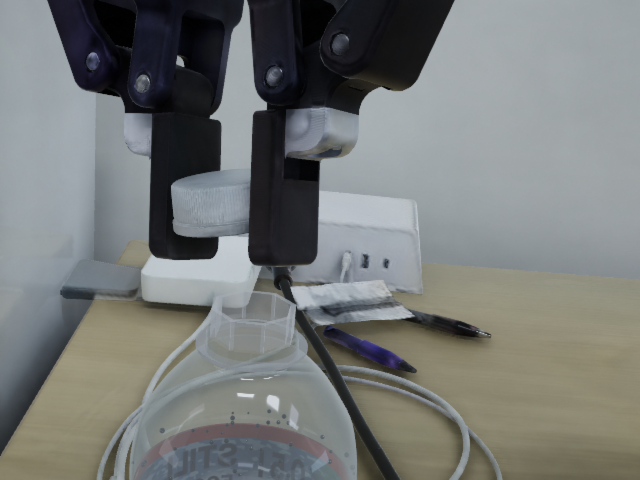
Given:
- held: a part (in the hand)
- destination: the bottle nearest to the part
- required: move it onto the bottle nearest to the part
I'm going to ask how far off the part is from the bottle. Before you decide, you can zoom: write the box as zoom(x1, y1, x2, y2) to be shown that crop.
zoom(80, 170, 360, 450)
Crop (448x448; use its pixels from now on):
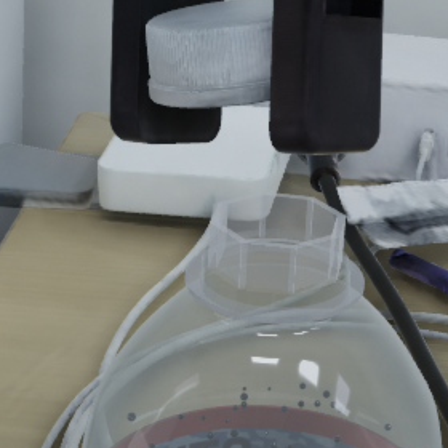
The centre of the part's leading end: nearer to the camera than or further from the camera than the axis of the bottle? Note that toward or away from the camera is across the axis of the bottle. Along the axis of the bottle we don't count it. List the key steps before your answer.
Leading end at (240, 86), bottle at (278, 219)
Gap along the axis ≈ 24.7 mm
Pushed straight on, it lands at (232, 227)
Its miss has a component of 10.8 px nearer to the camera
Scale that way ≈ 2.47 px/mm
Offset = 10.8 / 2.47 = 4.4 mm
=> Nearer
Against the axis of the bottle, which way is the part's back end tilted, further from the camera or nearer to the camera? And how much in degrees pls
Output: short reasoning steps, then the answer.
If it were straight, the part would be seen about 71° from end-on
It's seen about 79° from end-on
Its back end leans 79 - 71 = 8° further from the camera, so its leading end points nearer to the camera
=> 8° further
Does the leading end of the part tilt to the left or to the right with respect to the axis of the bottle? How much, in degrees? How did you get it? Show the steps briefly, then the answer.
Leading end at (240, 86)
10 mm back along its center line: (232, 25)
If it were straight, that would be at (243, 27)
The difference has a component of 10.6 px to the left
At about 6.35 px/mm, that's 10.6 / 6.35 = 1.7 mm
Its back end leans asin(1.7 / 10) = 10° that way, so its leading end points to the right
=> 10° right
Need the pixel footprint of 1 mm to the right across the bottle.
5.9
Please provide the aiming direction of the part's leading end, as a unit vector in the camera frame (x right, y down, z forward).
[0.10, 0.97, 0.23]
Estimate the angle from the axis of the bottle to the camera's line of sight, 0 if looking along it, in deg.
66
